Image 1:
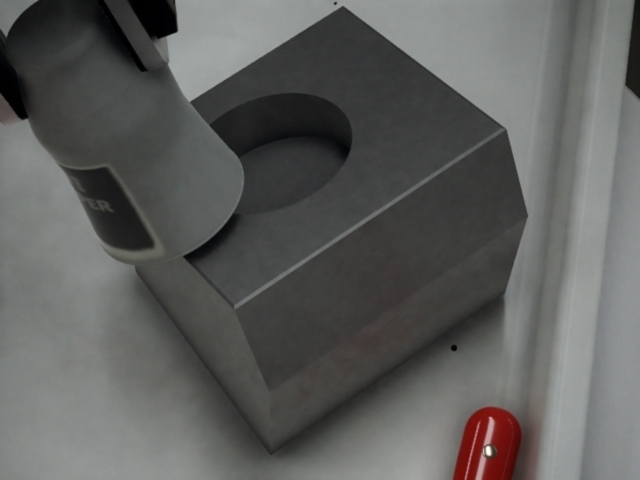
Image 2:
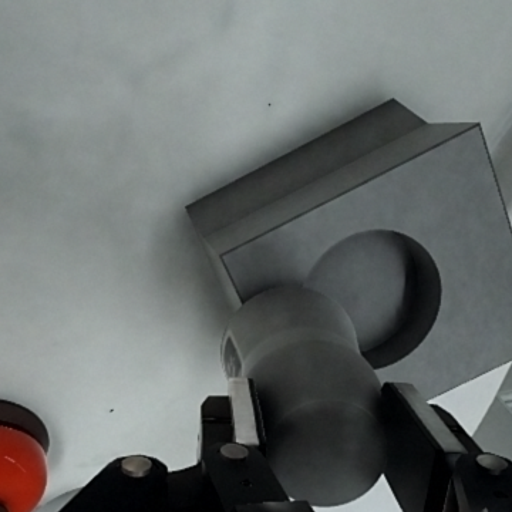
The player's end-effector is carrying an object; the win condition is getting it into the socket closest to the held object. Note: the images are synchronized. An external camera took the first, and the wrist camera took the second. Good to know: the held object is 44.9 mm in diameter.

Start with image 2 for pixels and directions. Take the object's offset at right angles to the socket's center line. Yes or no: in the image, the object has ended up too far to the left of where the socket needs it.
Yes
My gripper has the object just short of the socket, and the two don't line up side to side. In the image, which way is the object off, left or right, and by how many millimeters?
Left, 28.6 mm
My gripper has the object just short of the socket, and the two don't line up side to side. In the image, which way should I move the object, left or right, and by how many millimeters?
Right, 28.6 mm
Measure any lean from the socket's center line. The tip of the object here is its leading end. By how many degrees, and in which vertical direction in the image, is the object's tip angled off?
2° up
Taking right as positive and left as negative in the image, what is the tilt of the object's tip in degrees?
7°
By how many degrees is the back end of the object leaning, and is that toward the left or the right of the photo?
7°, toward the left.
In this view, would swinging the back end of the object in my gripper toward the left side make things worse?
Yes
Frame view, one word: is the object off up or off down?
down
